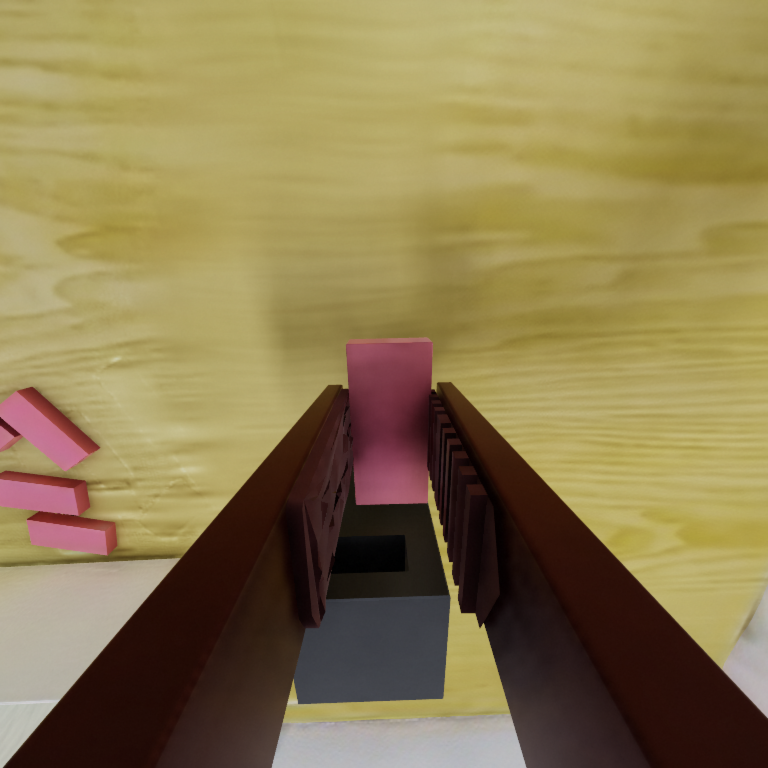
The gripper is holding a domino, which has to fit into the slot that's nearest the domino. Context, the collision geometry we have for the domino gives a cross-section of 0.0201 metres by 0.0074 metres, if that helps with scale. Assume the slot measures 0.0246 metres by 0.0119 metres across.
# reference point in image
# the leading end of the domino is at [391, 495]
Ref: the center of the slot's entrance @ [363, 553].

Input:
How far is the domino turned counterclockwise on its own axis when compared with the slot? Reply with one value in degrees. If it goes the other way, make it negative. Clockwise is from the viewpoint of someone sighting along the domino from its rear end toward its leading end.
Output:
0

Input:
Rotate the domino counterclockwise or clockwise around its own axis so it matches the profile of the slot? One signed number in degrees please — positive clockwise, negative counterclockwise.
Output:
0

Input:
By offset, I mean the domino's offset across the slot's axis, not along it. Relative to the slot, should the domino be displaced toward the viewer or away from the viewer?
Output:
Toward the viewer

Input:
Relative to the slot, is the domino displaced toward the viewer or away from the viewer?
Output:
Away from the viewer

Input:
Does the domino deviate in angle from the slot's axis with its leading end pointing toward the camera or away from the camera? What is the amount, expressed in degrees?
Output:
0 degrees
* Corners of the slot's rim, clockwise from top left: [324, 537], [405, 534], [409, 571], [316, 574]
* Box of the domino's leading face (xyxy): [355, 486, 428, 505]
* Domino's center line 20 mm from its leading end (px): [390, 434]
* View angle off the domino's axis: 50 degrees
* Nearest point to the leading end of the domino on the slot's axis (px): [361, 511]
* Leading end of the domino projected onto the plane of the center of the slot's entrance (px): [392, 534]
